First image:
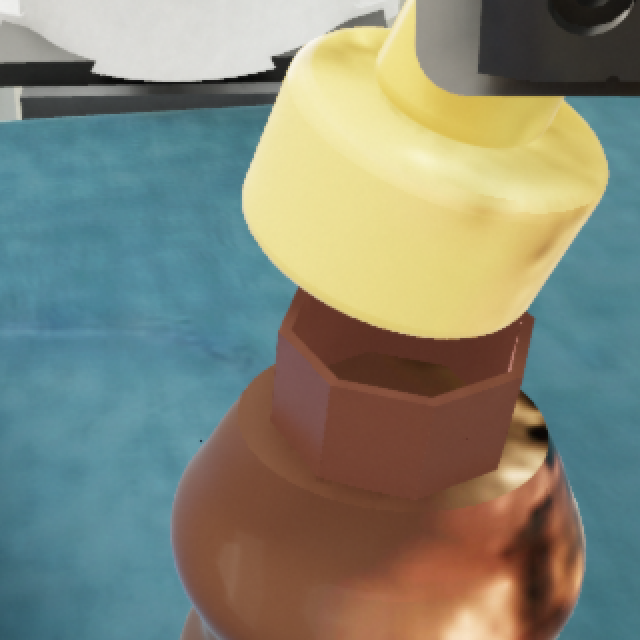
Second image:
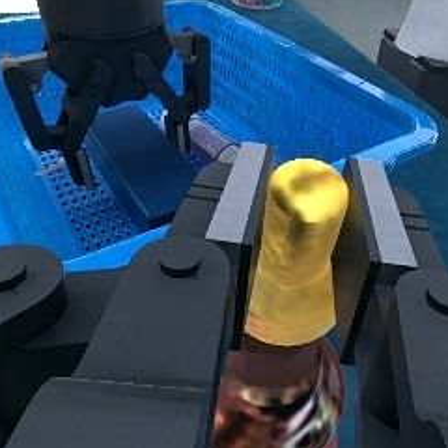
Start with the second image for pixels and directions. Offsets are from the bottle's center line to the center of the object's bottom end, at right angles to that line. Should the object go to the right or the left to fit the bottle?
It should go to the left.
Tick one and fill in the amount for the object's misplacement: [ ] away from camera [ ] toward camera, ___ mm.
Away from camera, 5 mm
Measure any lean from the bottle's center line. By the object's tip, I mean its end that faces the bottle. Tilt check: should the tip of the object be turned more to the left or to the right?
right
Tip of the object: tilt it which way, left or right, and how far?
3° to the right
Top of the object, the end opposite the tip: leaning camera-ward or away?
Camera-ward
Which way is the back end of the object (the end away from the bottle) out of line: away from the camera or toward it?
Toward it
